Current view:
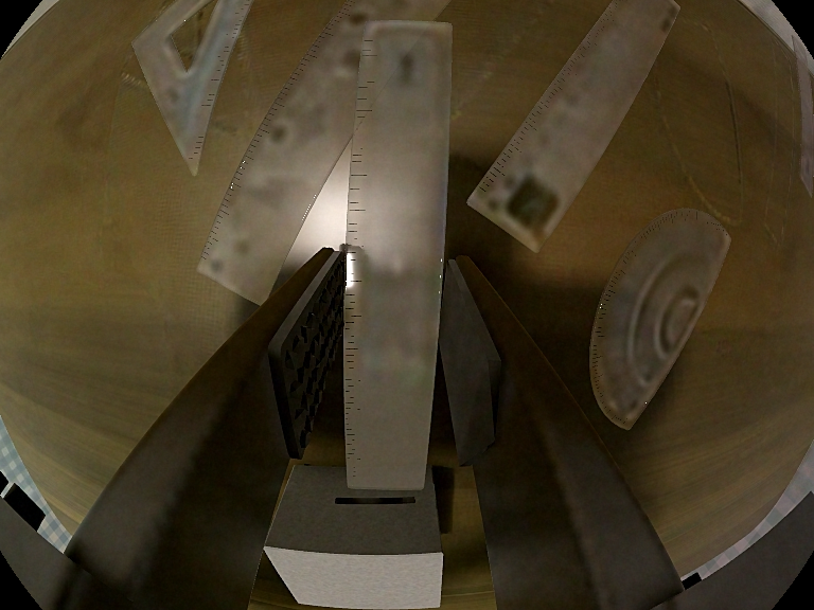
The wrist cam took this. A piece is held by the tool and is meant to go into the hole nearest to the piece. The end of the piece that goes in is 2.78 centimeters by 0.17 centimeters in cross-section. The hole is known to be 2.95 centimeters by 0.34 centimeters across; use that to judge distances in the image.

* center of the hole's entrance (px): x=374, y=501
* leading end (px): x=385, y=489
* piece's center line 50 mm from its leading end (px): x=389, y=365
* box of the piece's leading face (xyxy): [348, 486, 421, 492]
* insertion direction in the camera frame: [0.04, 0.97, 0.25]
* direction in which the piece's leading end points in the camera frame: [-0.05, 0.98, 0.18]
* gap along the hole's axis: 2.9 mm
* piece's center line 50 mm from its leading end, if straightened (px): x=372, y=369
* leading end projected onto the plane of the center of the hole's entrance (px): x=385, y=494

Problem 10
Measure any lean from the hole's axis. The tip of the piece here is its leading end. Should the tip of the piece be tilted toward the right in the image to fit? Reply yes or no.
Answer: yes

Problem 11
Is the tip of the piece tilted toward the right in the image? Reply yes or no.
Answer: no

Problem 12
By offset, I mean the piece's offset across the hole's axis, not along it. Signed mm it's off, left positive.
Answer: -4.3 mm

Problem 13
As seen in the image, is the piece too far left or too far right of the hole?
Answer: Too far right

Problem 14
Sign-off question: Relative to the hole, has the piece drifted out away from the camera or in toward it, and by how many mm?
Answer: Out away from the camera, 2.6 mm

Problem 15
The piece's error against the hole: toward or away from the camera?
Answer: Away

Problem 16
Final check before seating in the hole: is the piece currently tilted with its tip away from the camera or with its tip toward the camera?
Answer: It is tilted with its tip 3° toward the camera.

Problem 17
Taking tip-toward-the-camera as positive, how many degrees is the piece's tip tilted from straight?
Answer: 3 degrees
